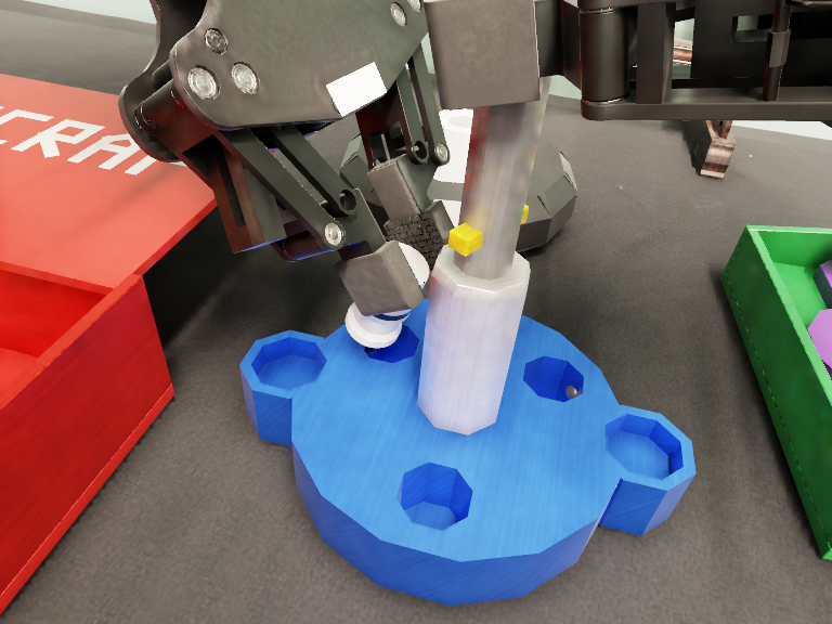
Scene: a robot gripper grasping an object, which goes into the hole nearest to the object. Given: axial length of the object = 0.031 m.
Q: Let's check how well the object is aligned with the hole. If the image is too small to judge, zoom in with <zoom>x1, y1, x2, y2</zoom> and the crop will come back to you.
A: <zoom>270, 240, 450, 420</zoom>
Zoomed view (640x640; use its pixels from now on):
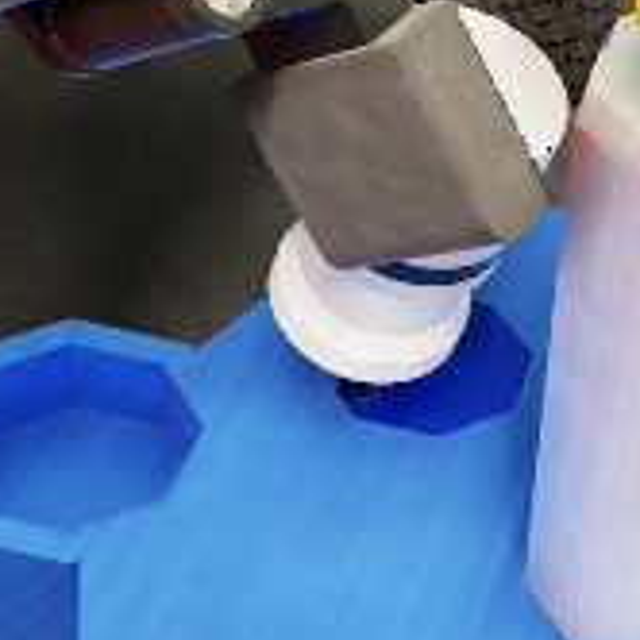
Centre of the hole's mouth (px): [425, 360]
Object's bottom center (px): [361, 311]
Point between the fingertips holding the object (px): [522, 143]
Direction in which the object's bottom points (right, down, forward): [-0.32, 0.62, 0.72]
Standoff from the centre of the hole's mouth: 5 mm
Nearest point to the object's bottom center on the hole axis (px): [428, 320]
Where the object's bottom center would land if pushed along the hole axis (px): [360, 350]
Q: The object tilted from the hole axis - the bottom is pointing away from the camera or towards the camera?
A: Away
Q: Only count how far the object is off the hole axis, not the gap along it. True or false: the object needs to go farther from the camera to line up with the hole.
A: False
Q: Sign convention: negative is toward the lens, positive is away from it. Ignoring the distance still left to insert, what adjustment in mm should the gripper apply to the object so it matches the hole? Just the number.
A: -1
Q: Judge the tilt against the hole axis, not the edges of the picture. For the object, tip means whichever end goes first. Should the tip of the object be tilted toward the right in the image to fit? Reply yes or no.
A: yes
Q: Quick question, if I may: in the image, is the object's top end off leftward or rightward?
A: It is off 15° rightward.
